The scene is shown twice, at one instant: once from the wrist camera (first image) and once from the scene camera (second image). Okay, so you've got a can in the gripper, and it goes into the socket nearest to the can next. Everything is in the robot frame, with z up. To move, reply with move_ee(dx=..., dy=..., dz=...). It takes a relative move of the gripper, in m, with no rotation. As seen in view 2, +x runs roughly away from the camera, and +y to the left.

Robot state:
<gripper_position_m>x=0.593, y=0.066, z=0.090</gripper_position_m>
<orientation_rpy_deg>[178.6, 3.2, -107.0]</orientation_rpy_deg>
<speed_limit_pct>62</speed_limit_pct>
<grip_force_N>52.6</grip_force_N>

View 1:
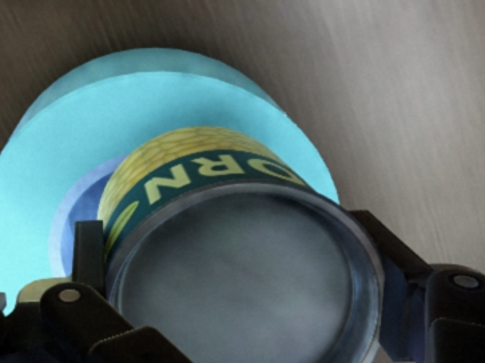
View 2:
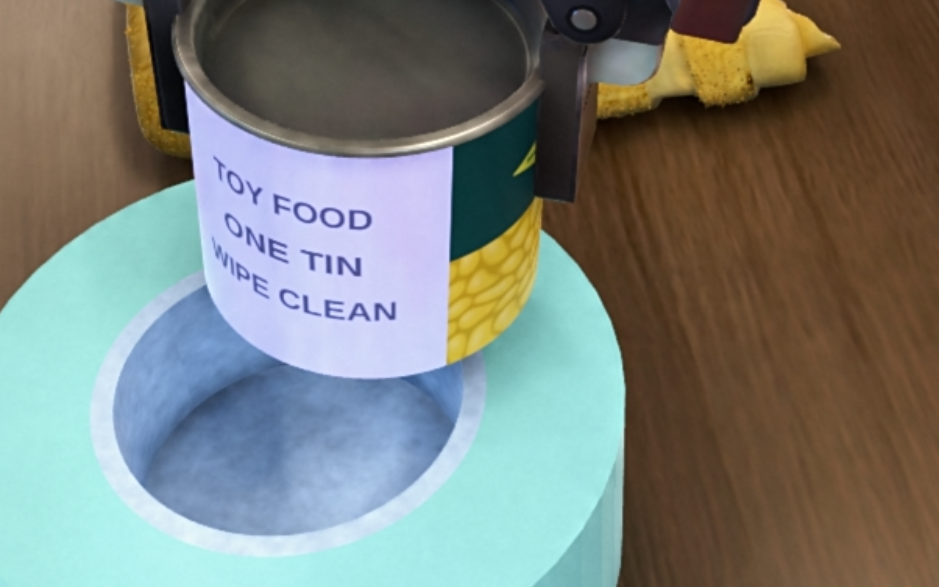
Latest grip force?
52.6 N
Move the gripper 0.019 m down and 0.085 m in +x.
move_ee(dx=0.085, dy=0.000, dz=-0.019)
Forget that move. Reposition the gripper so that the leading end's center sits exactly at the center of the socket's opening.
move_ee(dx=-0.015, dy=0.018, dz=-0.020)
